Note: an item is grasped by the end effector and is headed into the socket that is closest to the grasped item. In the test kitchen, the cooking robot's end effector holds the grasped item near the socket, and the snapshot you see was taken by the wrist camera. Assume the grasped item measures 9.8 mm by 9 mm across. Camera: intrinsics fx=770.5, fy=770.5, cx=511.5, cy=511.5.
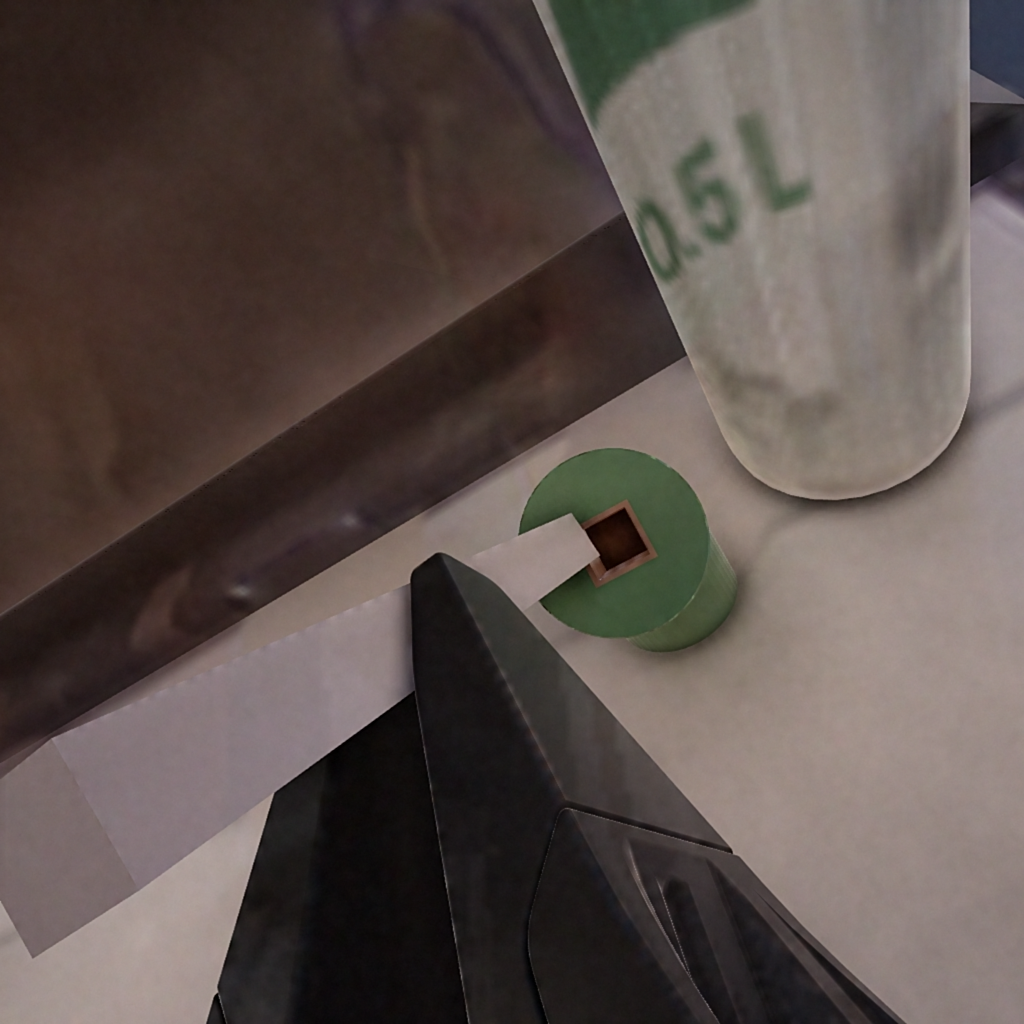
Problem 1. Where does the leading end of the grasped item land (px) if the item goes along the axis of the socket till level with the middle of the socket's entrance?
[565, 547]
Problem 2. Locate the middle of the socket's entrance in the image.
[611, 543]
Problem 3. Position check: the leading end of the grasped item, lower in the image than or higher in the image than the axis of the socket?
Lower
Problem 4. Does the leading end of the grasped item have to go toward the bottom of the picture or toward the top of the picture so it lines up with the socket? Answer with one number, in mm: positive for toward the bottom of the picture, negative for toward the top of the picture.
-0.8
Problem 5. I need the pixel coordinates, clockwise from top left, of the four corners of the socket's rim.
[573, 533], [624, 506], [650, 554], [598, 580]
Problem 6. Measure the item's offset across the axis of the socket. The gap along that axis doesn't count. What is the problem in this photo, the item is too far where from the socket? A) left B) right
A
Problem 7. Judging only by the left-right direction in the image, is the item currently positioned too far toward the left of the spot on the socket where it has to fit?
Yes
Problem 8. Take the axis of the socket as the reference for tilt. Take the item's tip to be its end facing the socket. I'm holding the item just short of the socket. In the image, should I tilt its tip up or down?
Down
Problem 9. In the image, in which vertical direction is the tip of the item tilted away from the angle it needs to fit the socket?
Up
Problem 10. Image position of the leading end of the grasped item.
[563, 548]
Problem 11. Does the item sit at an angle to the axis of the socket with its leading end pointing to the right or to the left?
Right
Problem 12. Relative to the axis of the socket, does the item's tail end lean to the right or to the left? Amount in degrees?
8° left
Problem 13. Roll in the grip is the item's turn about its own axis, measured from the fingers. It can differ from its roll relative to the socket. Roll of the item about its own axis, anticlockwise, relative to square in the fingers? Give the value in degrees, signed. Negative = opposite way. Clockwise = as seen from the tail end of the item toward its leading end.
0
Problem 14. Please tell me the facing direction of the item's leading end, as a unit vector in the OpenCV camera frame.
[0.33, -0.11, 0.94]
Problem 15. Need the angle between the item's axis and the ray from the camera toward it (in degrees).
18
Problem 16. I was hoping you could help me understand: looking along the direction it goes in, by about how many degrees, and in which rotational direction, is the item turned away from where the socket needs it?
6° counterclockwise
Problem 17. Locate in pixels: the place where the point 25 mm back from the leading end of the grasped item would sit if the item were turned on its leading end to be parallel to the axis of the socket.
[540, 560]
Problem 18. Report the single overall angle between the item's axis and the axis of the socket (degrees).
10
